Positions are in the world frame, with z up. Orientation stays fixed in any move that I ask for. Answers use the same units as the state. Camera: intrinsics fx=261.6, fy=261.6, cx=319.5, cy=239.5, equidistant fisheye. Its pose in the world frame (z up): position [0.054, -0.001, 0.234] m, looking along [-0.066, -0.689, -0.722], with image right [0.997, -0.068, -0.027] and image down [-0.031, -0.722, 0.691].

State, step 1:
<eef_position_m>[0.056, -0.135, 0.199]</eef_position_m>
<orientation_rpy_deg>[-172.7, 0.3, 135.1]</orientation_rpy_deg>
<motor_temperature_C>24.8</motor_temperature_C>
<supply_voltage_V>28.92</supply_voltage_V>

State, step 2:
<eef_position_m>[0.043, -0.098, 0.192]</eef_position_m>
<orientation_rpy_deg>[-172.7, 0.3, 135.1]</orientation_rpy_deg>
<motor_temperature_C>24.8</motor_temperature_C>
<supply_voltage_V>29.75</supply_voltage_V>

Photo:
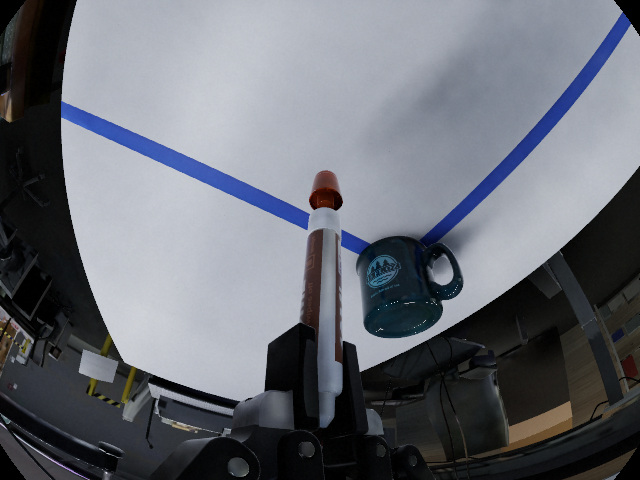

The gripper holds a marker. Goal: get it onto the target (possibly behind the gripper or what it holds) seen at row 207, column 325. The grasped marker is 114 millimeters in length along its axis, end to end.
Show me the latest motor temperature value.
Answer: 24.8 C

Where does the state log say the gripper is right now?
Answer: [0.043, -0.098, 0.192]

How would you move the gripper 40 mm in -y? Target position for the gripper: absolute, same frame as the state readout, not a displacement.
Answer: [0.043, -0.138, 0.192]
